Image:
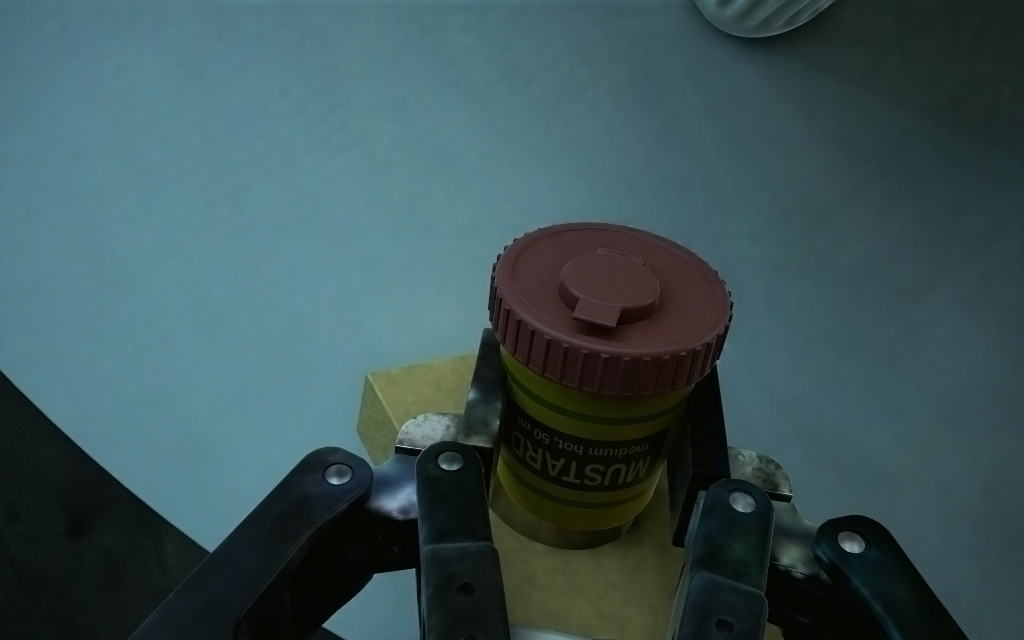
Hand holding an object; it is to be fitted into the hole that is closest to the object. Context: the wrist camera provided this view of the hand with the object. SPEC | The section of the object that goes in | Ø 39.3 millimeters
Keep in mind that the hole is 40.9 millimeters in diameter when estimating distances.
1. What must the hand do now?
Swing the object's tail end 7.8° to the right, pivoting on its leading end. Move the object 0.003 m to the left and 0.002 m further from the camera. Then push it straight in.
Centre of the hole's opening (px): (557, 479)
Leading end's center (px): (575, 470)
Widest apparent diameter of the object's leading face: 160 px
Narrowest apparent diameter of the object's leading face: 114 px
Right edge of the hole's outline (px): (636, 512)
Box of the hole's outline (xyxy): [475, 418, 638, 549]
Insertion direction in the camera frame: [-0.23, 0.76, 0.61]
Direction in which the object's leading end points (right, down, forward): [-0.10, 0.80, 0.59]
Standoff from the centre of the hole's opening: 0.007 m
